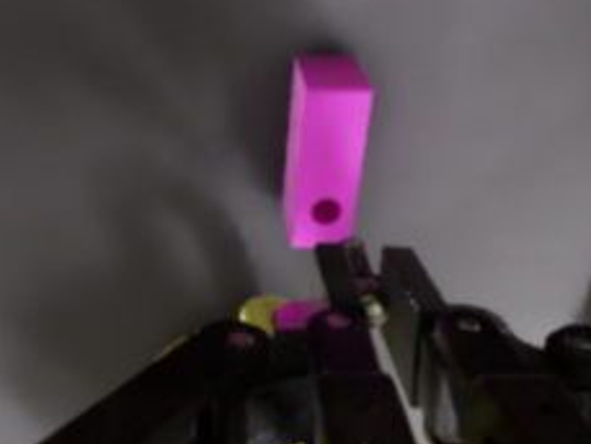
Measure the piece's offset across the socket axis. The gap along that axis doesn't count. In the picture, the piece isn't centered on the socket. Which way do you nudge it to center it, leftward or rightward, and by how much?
Leftward, 3.1 mm
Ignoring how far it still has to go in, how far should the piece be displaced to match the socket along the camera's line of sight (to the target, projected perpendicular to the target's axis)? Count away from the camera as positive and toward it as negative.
-9.1 mm
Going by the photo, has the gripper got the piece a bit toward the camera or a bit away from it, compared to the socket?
A bit away from the camera, 9.1 mm.
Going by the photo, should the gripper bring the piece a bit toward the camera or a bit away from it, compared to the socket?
A bit toward the camera, 9.1 mm.
